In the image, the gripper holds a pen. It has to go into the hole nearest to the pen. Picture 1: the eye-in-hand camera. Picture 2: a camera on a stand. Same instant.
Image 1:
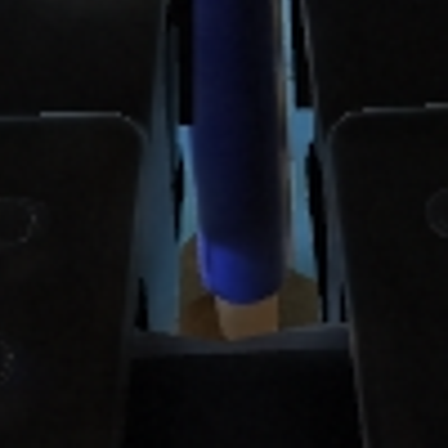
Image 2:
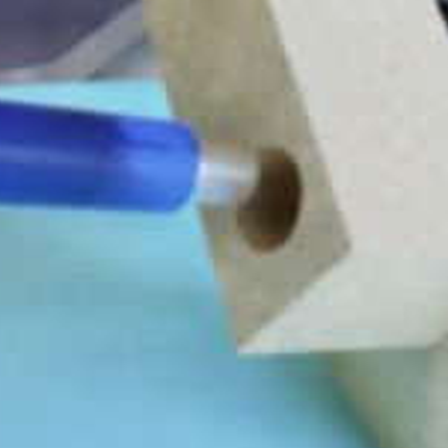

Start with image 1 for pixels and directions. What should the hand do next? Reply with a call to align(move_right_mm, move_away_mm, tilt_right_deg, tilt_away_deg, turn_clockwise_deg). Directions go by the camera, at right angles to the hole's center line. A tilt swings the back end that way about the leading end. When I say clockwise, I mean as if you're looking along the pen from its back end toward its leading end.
align(-2.5, 1.9, 0, 0, 0)
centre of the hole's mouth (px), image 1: [227, 327]
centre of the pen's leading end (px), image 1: [248, 326]
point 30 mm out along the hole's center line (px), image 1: [214, 136]
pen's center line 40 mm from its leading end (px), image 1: [234, 59]
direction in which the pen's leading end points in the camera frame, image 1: [0.05, 0.85, 0.52]
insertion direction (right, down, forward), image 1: [0.06, 0.85, 0.52]
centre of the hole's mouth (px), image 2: [267, 199]
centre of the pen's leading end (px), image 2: [245, 174]
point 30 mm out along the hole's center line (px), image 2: [3, 182]
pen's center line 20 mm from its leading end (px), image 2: [76, 161]
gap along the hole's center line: 2.0 mm
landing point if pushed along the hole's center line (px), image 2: [260, 175]
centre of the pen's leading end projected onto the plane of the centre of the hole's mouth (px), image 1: [249, 338]
